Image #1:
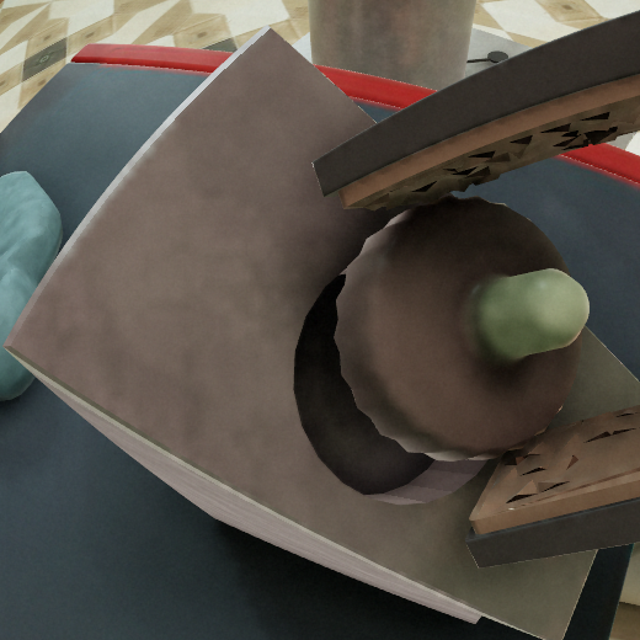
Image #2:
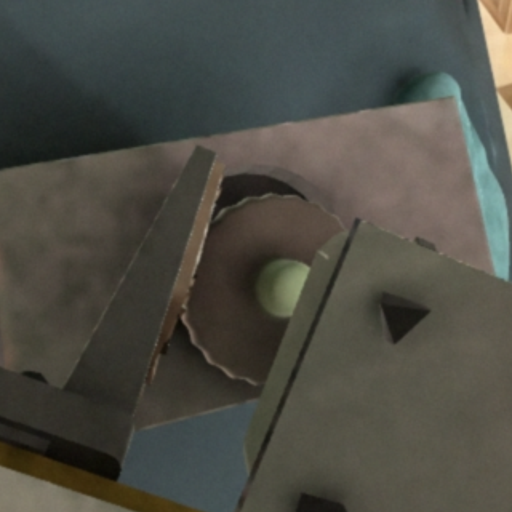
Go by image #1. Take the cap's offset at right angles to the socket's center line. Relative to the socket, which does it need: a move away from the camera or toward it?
toward
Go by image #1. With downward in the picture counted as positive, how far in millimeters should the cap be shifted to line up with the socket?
+5.2 mm
